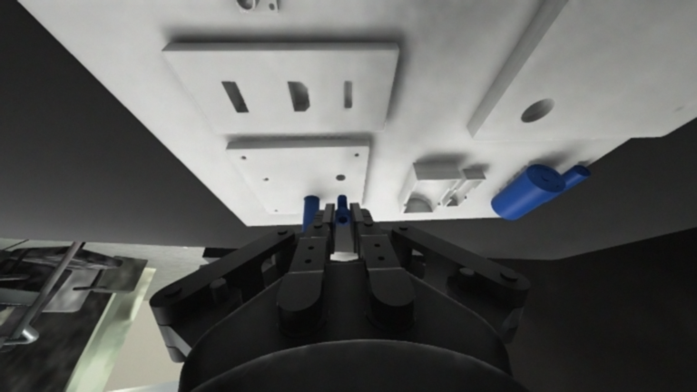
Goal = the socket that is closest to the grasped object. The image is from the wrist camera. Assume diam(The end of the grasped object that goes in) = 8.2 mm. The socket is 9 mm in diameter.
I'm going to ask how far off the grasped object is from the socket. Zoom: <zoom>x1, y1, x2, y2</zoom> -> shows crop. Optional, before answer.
<zoom>300, 150, 400, 250</zoom>
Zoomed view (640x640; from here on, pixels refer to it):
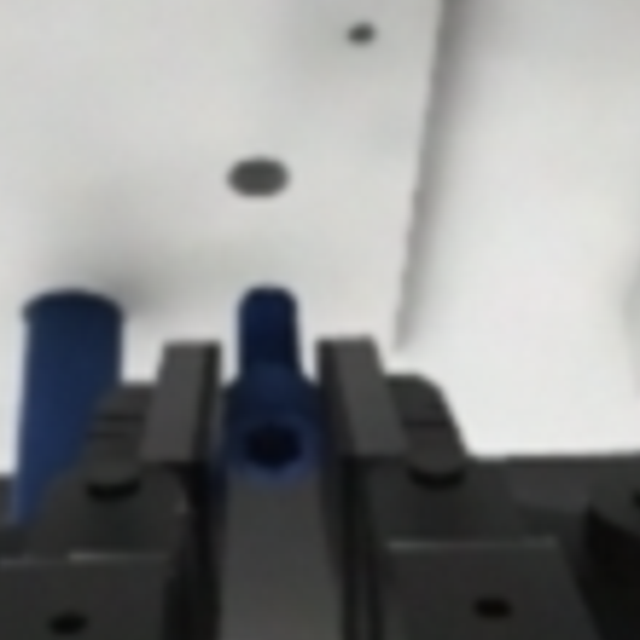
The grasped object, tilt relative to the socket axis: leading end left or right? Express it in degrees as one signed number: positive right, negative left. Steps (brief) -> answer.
Leading end at (267, 307)
20 mm back along its center line: (270, 401)
If it were straight, that would be at (271, 439)
The difference has a component of 0.0 px right
At about 7.94 px/mm, that's 0.0 / 7.94 = 0.0 mm
Its rear end leans asin(0.0 / 20) = 0° that way
Answer: 0
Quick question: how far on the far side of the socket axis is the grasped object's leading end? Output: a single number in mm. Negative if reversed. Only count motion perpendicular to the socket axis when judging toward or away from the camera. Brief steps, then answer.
Leading end at (267, 307), socket at (259, 178)
Gap along the axis ≈ 22.3 mm
Pushed straight in, it lands at (263, 177)
Its miss has a component of 0.5 px to the near side
Scale that way ≈ 4.12 px/mm
Offset = 0.5 / 4.12 = 0.1 mm
Answer: -0.1
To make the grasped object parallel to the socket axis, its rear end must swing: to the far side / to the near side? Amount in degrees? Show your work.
If it were straight, the grasped object would be seen about 59° from end-on
It's seen about 36° from end-on
Its rear end leans 59 - 36 = 23° to the near side, so its leading end points to the far side
Answer: Far side, 23 degrees
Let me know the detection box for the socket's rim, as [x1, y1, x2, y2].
[228, 159, 290, 196]
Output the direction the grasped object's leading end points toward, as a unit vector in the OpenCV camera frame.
[-0.05, -0.58, 0.81]
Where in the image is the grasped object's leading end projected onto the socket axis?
(263, 308)
